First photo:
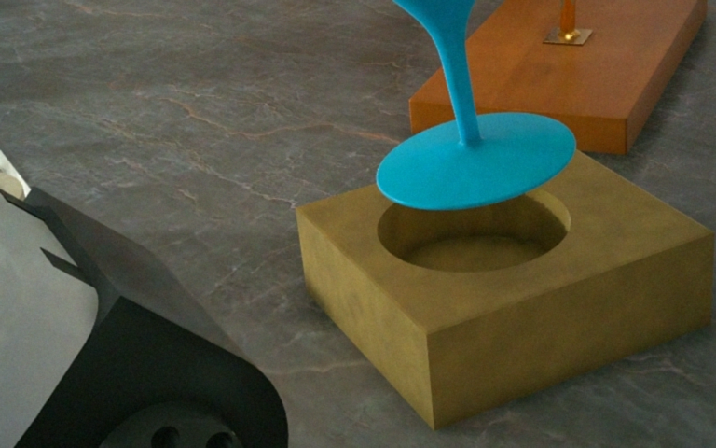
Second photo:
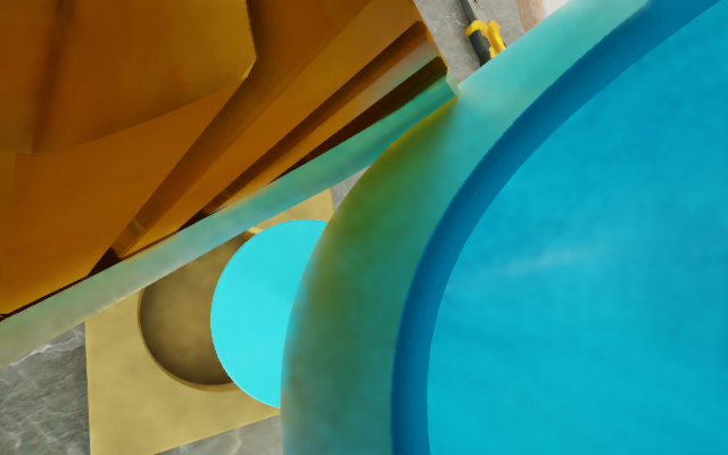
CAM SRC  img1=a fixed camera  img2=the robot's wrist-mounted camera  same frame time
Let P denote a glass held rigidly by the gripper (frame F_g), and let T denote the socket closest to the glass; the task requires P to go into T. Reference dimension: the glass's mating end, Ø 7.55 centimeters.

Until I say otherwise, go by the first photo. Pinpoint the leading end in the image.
[475, 160]
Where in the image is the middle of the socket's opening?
[472, 222]
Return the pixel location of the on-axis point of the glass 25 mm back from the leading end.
[462, 100]
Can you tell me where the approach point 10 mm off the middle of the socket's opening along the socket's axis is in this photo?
[471, 201]
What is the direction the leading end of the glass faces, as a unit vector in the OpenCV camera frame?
[0.23, 0.86, 0.46]
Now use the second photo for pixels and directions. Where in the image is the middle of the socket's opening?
[233, 302]
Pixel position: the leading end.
[309, 310]
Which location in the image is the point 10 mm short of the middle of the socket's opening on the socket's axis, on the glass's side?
[237, 301]
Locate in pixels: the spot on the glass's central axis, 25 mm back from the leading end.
[331, 315]
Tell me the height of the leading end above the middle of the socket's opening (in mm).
39.7
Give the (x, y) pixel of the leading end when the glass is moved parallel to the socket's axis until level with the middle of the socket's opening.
[282, 314]
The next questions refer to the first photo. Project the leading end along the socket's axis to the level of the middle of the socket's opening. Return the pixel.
[480, 252]
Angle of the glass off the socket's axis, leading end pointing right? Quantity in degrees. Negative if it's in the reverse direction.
8
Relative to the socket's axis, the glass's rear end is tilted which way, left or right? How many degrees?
8° left
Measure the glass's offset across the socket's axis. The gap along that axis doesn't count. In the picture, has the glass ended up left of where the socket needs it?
No
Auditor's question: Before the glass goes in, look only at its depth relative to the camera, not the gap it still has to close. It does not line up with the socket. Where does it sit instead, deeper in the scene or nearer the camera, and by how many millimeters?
Nearer the camera, 24.5 mm
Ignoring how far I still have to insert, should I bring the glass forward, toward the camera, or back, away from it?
I should bring it back.
